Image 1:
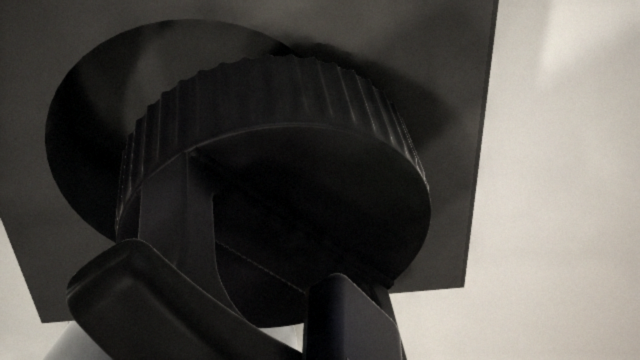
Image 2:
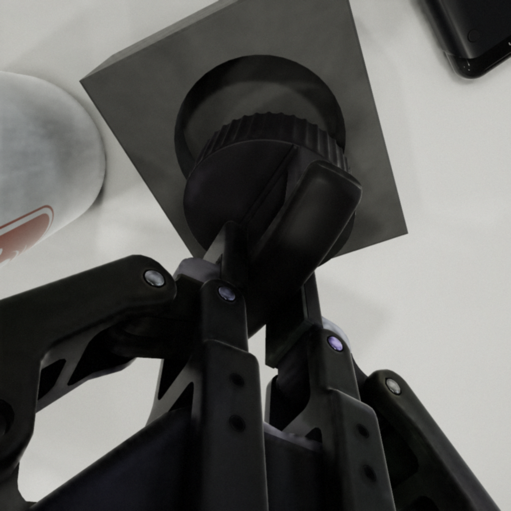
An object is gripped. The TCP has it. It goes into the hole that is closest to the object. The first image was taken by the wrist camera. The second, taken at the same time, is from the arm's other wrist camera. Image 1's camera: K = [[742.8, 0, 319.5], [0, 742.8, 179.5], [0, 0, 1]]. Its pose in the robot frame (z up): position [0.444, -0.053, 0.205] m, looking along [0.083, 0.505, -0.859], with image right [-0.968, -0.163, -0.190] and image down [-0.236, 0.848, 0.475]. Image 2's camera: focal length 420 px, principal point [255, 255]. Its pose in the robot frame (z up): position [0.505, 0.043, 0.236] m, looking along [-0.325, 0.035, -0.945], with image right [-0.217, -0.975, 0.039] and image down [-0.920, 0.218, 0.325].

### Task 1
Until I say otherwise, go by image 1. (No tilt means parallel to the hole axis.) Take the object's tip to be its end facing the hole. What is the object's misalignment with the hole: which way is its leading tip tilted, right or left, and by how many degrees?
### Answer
Left, 5 degrees
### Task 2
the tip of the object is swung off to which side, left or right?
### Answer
left
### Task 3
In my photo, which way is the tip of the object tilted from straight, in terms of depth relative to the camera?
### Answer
Toward the camera
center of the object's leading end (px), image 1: [268, 169]
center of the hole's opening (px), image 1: [200, 156]
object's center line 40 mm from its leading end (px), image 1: [288, 309]
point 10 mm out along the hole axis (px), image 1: [198, 181]
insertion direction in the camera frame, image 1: [-0.08, -0.61, 0.79]
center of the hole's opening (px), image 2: [259, 147]
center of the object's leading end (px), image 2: [272, 186]
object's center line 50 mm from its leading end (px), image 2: [259, 266]
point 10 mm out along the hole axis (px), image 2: [260, 156]
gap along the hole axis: 5.9 mm
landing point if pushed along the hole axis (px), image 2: [271, 179]
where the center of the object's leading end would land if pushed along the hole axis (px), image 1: [267, 155]
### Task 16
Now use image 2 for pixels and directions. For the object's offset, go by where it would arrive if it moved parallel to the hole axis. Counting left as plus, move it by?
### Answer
4.5 mm
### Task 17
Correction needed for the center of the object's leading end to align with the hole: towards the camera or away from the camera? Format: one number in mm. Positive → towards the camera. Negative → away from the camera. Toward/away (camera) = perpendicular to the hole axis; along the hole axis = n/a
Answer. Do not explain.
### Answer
+15.6
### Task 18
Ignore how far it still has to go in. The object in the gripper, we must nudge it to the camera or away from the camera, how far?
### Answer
To the camera, 15.6 mm.
